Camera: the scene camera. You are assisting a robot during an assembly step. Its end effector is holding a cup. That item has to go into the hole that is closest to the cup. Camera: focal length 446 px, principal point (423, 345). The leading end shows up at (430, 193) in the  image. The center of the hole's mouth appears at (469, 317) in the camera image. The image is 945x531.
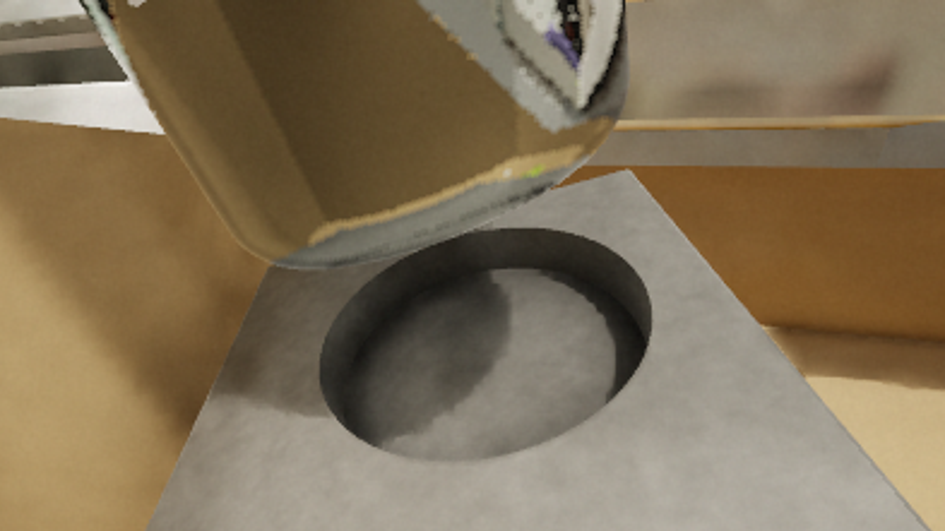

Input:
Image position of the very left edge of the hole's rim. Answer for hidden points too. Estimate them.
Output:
(319, 362)
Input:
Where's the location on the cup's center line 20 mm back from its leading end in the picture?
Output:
(380, 49)
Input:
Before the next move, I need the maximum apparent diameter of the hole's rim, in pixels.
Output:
339 px
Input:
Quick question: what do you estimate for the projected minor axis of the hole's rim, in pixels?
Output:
223 px
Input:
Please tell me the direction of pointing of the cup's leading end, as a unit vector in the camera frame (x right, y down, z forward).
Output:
[0.34, 0.78, 0.52]
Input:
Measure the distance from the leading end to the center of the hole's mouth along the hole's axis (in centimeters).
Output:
2.34 cm
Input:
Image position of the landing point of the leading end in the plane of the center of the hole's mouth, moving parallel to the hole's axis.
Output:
(463, 305)
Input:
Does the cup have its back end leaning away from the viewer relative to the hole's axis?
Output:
yes
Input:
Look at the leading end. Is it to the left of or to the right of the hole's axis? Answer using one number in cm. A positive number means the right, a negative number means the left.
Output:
-0.05
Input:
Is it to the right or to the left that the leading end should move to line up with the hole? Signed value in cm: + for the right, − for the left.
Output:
0.05
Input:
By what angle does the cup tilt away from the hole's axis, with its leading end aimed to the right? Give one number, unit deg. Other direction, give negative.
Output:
3
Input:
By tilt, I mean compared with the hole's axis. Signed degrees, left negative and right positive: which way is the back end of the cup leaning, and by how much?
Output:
-3°
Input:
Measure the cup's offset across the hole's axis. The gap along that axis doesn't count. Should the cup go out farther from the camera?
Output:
No
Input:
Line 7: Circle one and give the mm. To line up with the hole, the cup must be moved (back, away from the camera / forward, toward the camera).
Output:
Forward, toward the camera, 3.9 mm
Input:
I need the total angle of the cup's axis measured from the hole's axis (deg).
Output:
10 degrees
